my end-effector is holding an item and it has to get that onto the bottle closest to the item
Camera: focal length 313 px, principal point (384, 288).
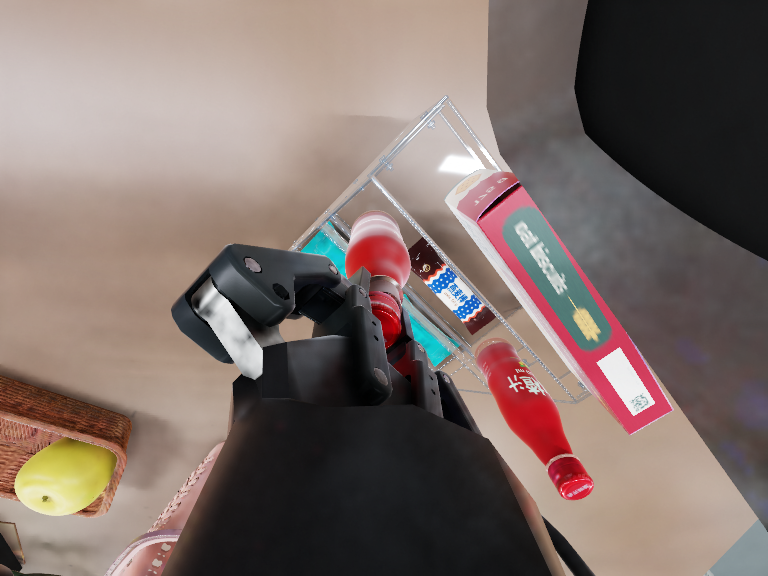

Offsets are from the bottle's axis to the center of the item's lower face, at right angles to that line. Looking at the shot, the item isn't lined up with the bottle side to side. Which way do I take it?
Right
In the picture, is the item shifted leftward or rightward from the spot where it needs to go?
It's shifted leftward.
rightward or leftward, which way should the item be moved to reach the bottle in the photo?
rightward
